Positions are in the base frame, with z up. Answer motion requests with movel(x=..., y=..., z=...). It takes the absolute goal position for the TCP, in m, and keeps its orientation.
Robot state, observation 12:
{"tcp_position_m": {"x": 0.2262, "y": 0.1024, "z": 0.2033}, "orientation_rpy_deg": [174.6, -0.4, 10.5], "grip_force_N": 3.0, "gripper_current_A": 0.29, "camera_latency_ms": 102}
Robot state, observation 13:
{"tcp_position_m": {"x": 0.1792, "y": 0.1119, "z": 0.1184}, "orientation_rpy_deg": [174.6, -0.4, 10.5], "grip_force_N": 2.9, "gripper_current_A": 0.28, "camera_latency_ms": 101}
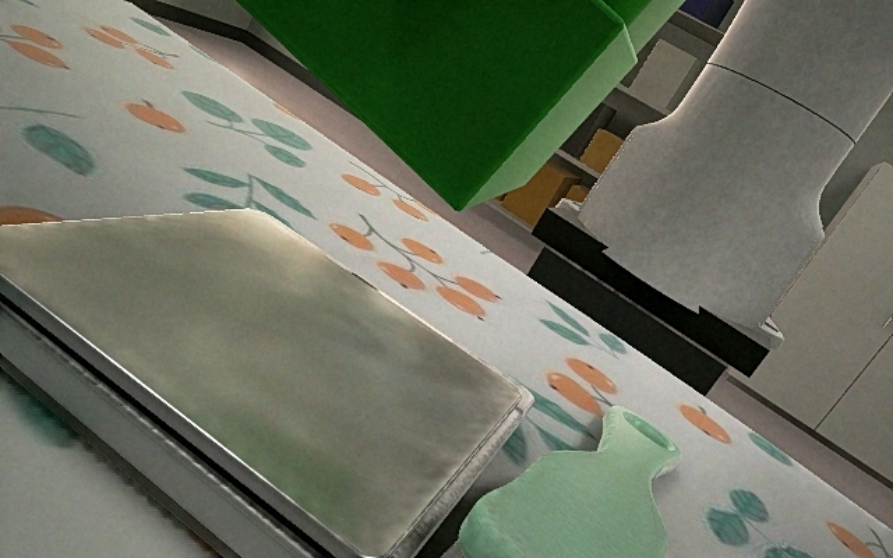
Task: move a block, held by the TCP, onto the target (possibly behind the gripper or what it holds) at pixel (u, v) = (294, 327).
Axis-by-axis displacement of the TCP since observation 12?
{"x": -0.0470, "y": 0.0095, "z": -0.0849}

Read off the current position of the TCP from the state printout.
{"x": 0.1792, "y": 0.1119, "z": 0.1184}

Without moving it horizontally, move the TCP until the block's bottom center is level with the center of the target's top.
movel(x=0.1792, y=0.1119, z=0.0612)
